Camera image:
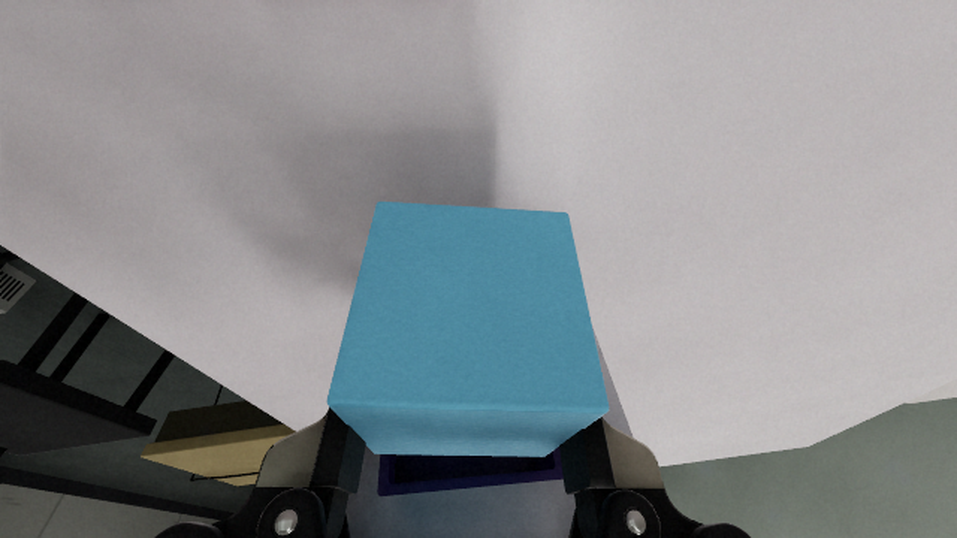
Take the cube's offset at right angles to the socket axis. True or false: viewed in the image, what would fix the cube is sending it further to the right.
True
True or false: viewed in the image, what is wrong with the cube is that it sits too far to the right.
False
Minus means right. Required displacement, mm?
-3.6 mm
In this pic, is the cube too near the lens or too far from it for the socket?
Too far
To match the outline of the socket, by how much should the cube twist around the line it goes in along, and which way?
Anticlockwise, 5°.
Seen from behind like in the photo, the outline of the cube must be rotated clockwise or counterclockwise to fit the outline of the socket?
counterclockwise
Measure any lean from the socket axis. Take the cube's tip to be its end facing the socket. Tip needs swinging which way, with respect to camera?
Toward the camera.
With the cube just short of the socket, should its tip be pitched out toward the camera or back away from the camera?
Out toward the camera
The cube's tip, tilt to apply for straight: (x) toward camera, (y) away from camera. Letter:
x
